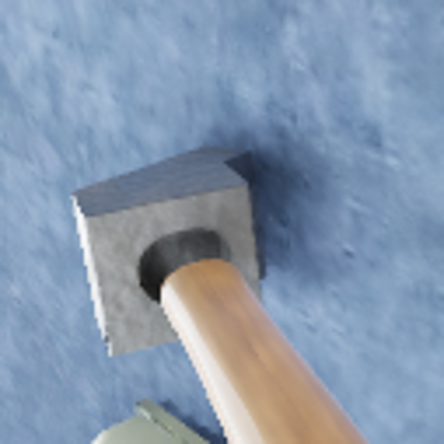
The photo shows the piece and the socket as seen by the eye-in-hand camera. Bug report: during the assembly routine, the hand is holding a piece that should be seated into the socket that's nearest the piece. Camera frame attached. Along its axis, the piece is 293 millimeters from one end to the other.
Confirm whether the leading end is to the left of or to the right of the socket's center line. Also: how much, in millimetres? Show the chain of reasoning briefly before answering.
Leading end at (201, 290), socket at (185, 267)
Gap along the axis ≈ 16.9 mm
Pushed straight in, it lands at (190, 273)
Its miss has a component of 4.2 px right
Scale that way ≈ 2.96 px/mm
Offset = 4.2 / 2.96 = 1.4 mm
=> 1.4 mm right
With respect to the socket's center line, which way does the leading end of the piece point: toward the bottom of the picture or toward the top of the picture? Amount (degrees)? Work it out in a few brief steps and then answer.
Leading end at (201, 290)
50 mm back along its center line: (237, 349)
If it were straight, that would be at (244, 352)
The difference has a component of 3.1 px toward the top of the picture
At about 3.44 px/mm, that's 3.1 / 3.44 = 0.9 mm
Its tail end leans asin(0.9 / 50) = 1° that way, so its leading end points toward the bottom of the picture
=> 1 deg down
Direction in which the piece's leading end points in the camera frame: [-0.18, -0.34, 0.92]
